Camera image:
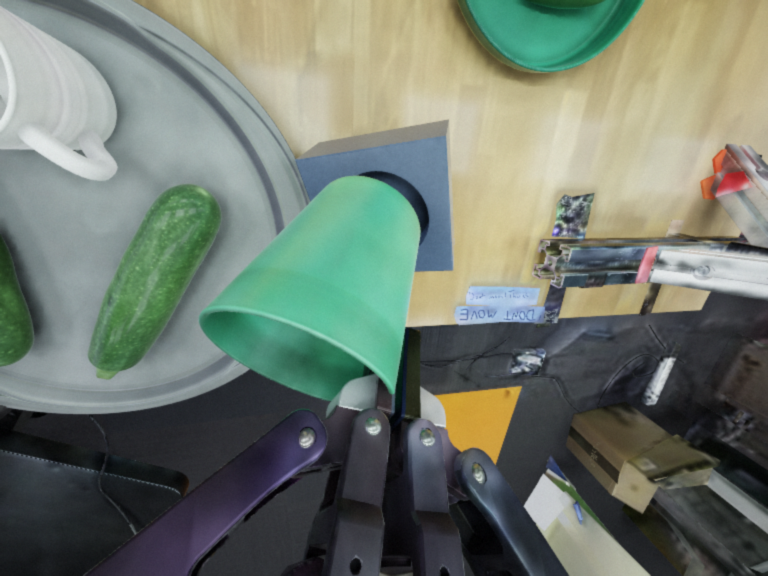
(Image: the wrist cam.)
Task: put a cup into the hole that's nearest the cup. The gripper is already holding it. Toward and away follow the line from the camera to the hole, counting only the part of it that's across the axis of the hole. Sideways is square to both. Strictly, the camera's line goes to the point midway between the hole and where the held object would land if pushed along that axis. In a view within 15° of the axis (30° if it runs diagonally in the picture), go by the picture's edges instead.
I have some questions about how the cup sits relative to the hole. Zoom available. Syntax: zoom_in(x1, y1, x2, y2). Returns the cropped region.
zoom_in(200, 0, 570, 370)
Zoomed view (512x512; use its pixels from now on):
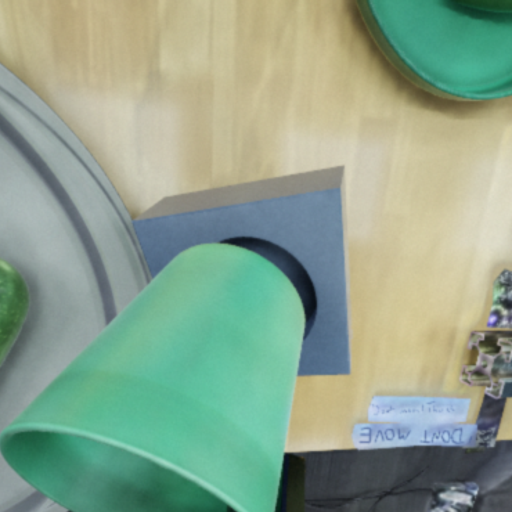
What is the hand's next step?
Swing the cup's rear end 12° nearer to the camera, pivoting on its leading end. Move the cup 5.4 mm to the right and 11.8 mm further from the camera. Then guide it straight in.
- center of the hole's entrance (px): (249, 305)
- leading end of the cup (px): (233, 309)
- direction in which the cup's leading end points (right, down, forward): [0.28, -0.76, 0.58]
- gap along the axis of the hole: 28.3 mm
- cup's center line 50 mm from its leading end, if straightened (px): (192, 389)
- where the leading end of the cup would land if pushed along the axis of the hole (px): (249, 278)
